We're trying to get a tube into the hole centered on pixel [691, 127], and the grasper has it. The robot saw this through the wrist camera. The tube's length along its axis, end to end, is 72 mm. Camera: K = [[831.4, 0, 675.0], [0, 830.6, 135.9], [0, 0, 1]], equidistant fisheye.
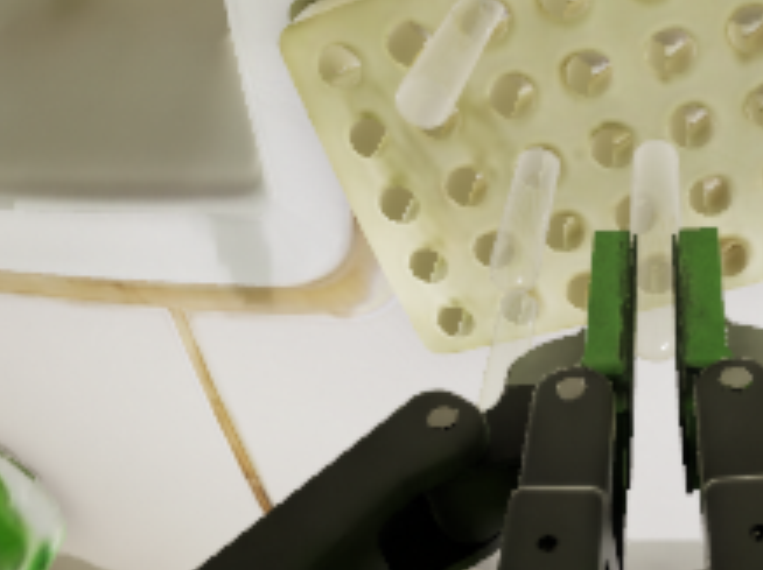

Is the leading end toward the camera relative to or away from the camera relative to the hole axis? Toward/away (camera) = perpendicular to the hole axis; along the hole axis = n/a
away
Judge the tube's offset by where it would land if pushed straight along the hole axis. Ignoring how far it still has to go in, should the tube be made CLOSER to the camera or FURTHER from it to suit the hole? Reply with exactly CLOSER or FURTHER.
CLOSER
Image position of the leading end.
(655, 160)
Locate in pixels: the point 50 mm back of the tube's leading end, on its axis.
(656, 278)
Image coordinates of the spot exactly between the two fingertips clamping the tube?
(656, 278)
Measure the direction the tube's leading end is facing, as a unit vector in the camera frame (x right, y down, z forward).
[-0.02, -0.43, 0.90]
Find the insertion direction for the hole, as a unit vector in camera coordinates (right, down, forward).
[-0.03, -0.45, 0.89]
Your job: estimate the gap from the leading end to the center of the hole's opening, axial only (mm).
11 mm
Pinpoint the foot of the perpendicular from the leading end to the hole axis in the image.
(693, 148)
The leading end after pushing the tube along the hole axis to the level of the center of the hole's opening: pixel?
(655, 139)
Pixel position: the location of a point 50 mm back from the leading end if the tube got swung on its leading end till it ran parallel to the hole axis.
(657, 281)
